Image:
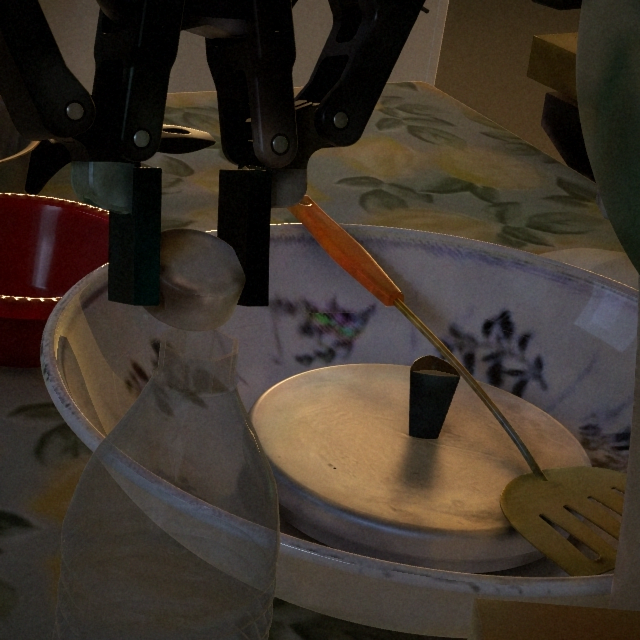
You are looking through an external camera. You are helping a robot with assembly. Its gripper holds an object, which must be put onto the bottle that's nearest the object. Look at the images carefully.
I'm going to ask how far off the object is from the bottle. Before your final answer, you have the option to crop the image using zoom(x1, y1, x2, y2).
zoom(40, 190, 260, 410)
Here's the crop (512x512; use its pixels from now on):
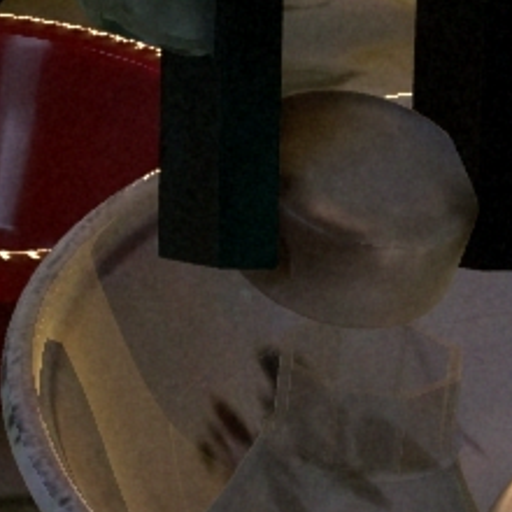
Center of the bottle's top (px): [371, 354]
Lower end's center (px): [334, 251]
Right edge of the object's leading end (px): [450, 280]
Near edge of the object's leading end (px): [318, 329]
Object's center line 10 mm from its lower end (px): [356, 188]
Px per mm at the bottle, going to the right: 8.4
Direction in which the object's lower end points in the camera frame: [-0.30, 0.72, 0.63]
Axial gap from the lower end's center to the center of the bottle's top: 13.8 mm
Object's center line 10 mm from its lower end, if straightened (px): [343, 173]
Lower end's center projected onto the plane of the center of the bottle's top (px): [322, 356]

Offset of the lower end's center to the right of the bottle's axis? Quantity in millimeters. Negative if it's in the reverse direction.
-5.8

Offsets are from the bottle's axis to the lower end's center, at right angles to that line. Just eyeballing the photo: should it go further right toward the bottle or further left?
It should go further right.

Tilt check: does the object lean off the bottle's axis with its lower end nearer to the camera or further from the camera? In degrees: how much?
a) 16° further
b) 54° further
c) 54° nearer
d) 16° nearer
a

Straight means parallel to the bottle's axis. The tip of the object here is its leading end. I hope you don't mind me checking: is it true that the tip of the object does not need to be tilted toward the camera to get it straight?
No

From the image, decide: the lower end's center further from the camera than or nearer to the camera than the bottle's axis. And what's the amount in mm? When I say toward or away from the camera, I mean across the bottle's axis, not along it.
Nearer, 2.1 mm

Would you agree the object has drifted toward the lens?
Yes

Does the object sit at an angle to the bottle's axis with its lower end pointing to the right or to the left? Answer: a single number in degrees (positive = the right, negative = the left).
-10

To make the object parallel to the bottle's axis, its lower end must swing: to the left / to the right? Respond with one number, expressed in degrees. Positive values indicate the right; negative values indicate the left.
10
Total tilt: 19°
